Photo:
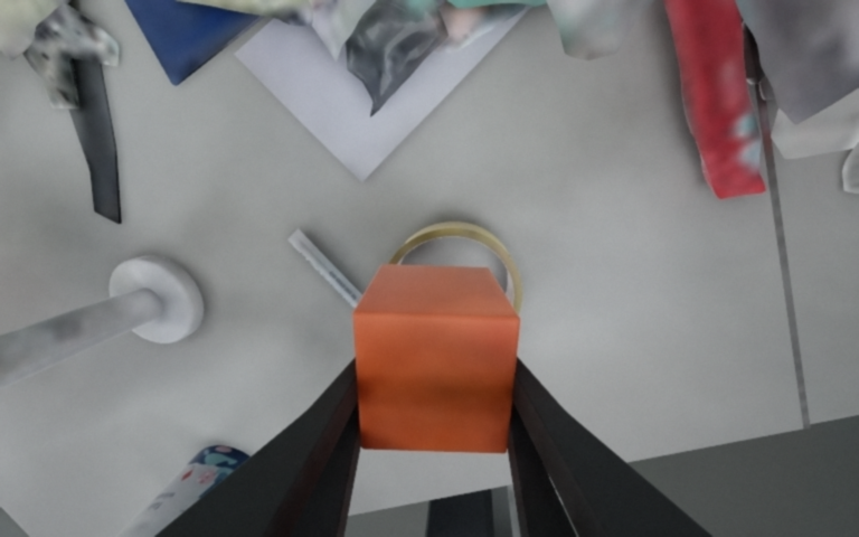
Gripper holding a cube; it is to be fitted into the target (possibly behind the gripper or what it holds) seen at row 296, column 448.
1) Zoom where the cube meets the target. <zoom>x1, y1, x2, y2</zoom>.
<zoom>280, 100, 600, 420</zoom>
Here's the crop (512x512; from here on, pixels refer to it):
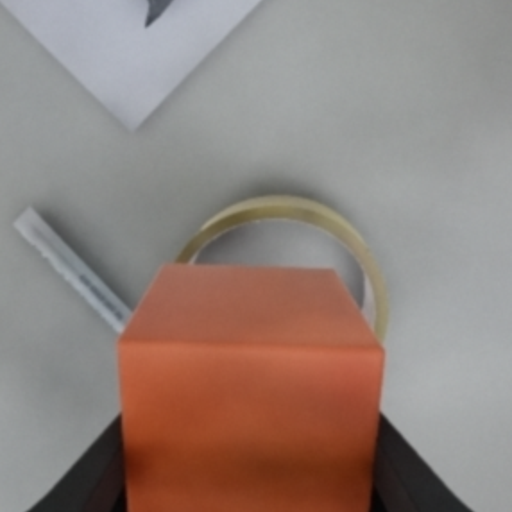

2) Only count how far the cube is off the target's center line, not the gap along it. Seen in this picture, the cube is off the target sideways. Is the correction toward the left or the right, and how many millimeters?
Toward the right, 5 mm

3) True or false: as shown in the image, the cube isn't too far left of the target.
False

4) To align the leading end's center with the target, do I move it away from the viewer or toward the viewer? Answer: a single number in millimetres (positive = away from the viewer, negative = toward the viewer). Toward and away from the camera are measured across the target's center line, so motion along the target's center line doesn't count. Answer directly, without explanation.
8

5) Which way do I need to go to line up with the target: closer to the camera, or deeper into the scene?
Deeper into the scene.

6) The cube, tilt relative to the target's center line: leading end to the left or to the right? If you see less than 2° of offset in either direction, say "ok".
left
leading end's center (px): (246, 348)
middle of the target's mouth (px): (270, 315)
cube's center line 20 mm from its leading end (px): (245, 385)
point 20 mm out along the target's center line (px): (266, 337)
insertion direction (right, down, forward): [0.12, -0.29, 0.95]
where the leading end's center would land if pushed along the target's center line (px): (260, 291)
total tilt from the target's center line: 5.9°
